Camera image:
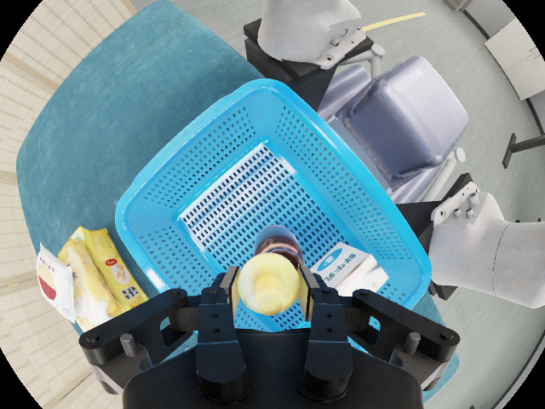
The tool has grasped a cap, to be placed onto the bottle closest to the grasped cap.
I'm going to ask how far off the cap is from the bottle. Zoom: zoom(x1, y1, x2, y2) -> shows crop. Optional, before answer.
zoom(220, 240, 340, 360)
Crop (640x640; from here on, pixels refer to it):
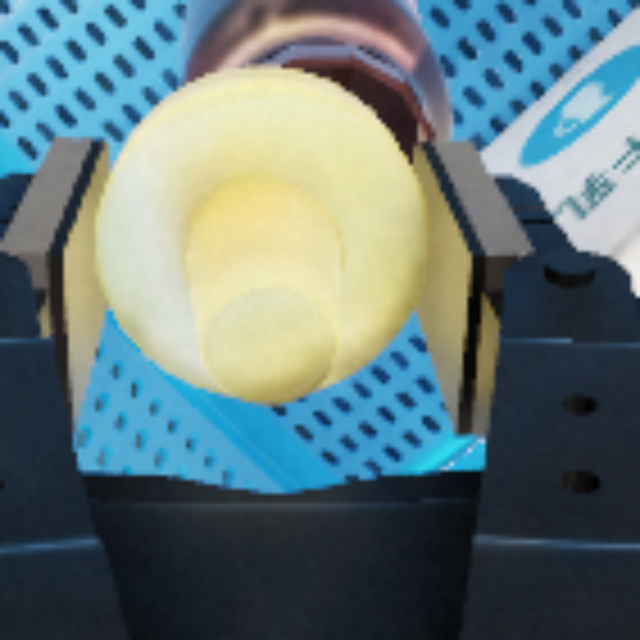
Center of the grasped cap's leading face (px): x=261, y=217
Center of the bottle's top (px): x=325, y=164
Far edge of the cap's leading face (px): x=274, y=356
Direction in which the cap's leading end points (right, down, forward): [-0.04, 0.08, 1.00]
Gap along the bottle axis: 24 mm
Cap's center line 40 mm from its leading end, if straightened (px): x=259, y=344
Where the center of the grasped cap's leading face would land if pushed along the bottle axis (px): x=261, y=167

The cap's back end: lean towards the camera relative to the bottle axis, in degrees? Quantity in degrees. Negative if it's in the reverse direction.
2.2
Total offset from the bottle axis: 10 mm
